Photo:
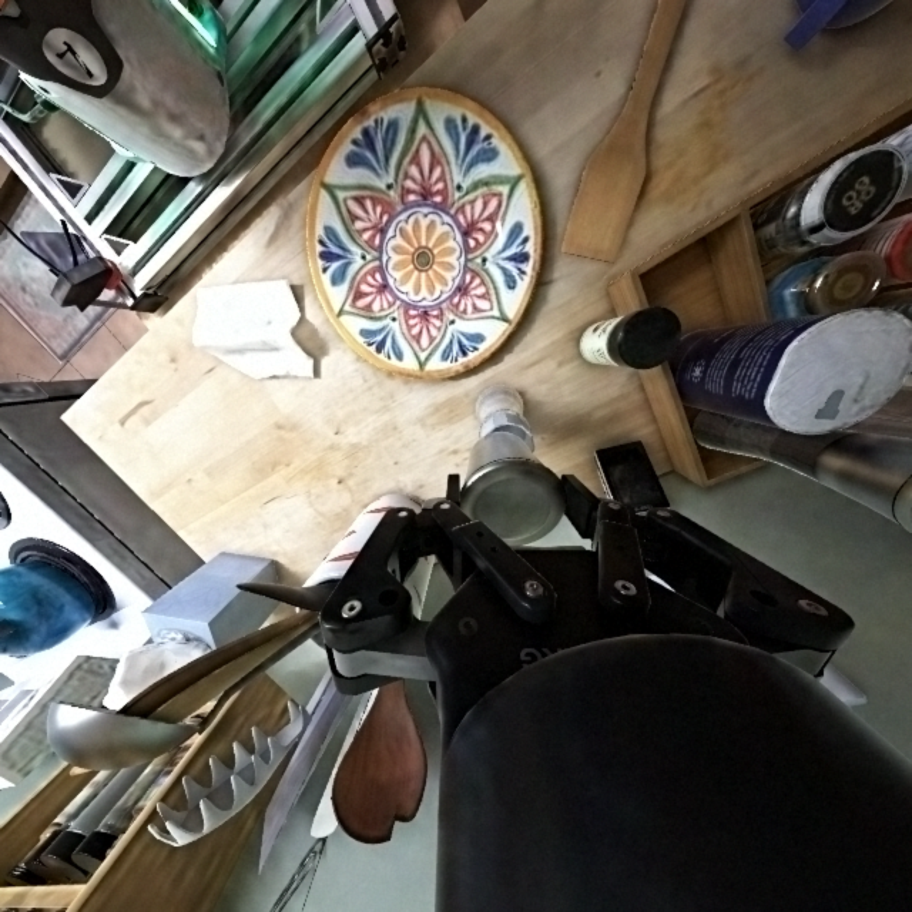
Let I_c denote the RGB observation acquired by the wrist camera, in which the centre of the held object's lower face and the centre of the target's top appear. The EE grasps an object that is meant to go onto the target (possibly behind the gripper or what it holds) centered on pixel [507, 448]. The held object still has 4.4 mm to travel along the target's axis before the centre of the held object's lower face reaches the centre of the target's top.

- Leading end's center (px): (498, 458)
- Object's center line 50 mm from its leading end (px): (508, 497)
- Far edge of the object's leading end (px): (503, 483)
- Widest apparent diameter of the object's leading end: 61 px
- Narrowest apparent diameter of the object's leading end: 52 px
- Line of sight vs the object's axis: 30.1°
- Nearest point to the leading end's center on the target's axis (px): (508, 450)

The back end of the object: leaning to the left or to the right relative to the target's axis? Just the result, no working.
Right

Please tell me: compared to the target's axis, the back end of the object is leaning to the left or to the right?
Right

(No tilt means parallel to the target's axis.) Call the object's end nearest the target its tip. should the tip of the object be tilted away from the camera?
yes

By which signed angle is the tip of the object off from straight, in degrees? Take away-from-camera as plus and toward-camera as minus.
-8.6°

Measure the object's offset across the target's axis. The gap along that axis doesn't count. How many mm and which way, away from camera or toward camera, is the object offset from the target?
6.0 mm away from the camera.

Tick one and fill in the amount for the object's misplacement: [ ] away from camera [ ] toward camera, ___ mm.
Away from camera, 6.0 mm
